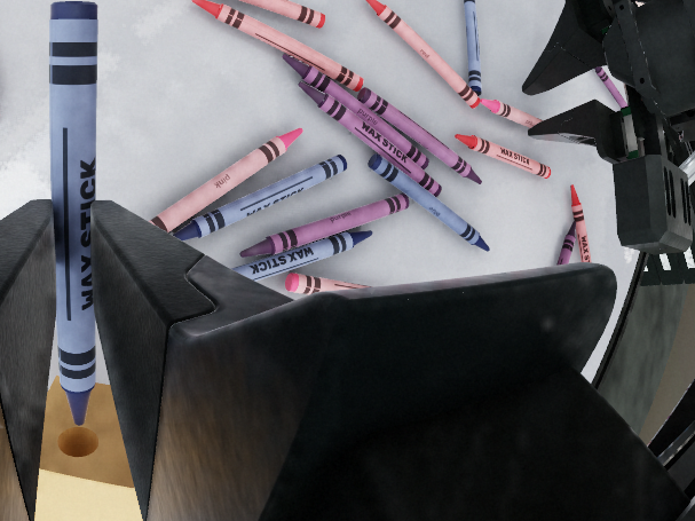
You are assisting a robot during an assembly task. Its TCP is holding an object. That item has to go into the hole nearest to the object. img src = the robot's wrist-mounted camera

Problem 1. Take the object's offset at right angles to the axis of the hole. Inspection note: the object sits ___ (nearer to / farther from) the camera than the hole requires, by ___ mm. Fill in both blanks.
Farther from, 2.4 mm
